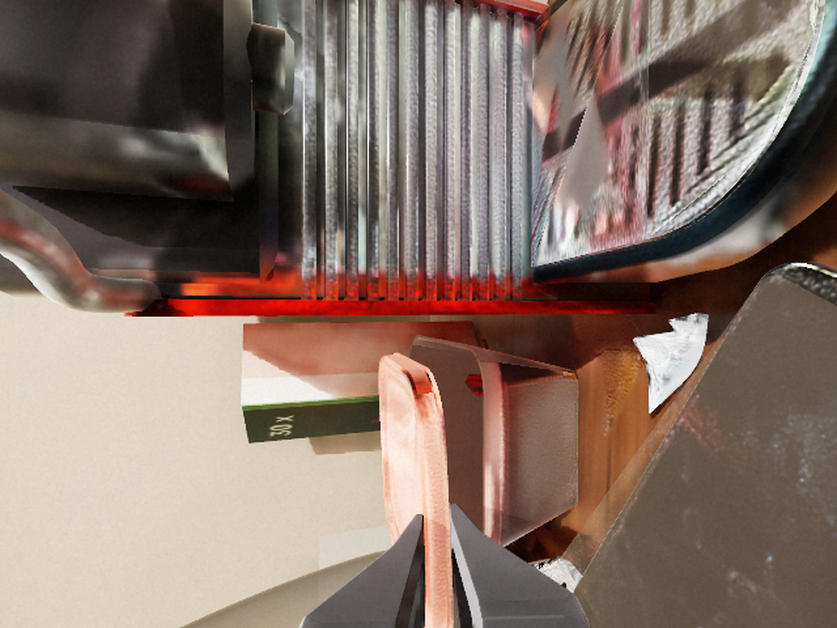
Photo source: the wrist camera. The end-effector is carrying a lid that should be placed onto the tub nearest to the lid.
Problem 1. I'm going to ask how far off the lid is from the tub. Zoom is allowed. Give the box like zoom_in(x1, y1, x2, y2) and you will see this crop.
zoom_in(210, 148, 690, 628)
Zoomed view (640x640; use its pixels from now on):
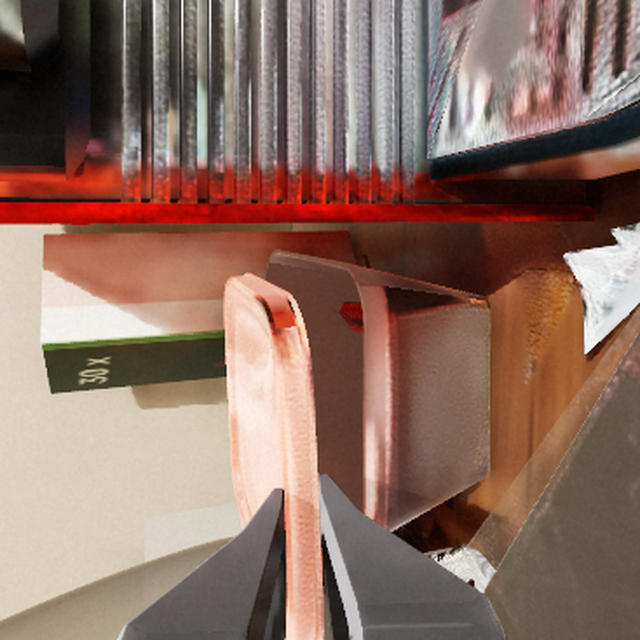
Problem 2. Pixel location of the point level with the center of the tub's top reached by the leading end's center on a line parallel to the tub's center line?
(318, 421)
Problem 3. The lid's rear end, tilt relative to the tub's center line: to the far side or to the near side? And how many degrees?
Far side, 7°
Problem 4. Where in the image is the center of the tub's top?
(304, 378)
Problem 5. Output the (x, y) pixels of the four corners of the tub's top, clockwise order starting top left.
(264, 246), (366, 265), (366, 581), (264, 451)
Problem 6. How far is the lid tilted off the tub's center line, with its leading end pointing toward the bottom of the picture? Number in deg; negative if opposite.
0
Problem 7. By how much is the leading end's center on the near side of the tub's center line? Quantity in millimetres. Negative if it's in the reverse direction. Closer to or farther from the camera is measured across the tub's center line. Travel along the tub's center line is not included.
+8.6
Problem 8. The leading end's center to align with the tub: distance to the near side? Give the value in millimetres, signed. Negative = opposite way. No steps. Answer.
-8.6
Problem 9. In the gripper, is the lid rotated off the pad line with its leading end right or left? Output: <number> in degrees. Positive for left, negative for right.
-75
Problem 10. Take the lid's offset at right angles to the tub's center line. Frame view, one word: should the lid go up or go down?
up
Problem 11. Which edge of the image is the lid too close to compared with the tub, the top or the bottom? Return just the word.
bottom
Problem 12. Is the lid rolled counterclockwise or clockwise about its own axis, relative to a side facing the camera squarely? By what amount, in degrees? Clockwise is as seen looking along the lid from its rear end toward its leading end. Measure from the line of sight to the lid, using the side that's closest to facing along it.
Clockwise, 21°
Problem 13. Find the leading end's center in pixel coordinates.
(273, 427)
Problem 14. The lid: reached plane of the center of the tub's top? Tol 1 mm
No
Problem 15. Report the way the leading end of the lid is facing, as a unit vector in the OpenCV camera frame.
[0.97, -0.05, 0.23]
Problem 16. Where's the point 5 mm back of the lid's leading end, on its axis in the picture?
(259, 428)
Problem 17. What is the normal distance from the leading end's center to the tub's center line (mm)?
18.1 mm
